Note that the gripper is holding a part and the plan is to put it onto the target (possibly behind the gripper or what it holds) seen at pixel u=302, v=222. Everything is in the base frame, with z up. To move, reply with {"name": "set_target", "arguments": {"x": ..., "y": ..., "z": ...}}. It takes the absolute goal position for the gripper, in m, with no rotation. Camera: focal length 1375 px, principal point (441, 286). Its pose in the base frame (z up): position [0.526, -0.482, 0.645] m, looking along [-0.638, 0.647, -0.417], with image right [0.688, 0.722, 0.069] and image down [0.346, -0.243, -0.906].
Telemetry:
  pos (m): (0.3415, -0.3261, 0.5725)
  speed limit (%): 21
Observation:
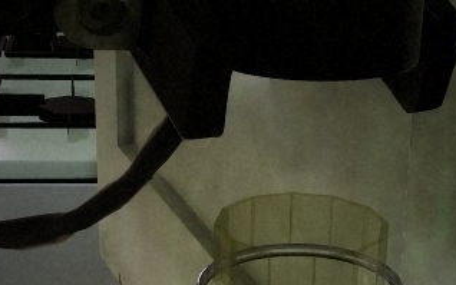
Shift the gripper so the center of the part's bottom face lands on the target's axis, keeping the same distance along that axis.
{"name": "set_target", "arguments": {"x": 0.3452, "y": -0.3311, "z": 0.5725}}
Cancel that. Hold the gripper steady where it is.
{"name": "set_target", "arguments": {"x": 0.3415, "y": -0.3261, "z": 0.5725}}
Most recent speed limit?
21%
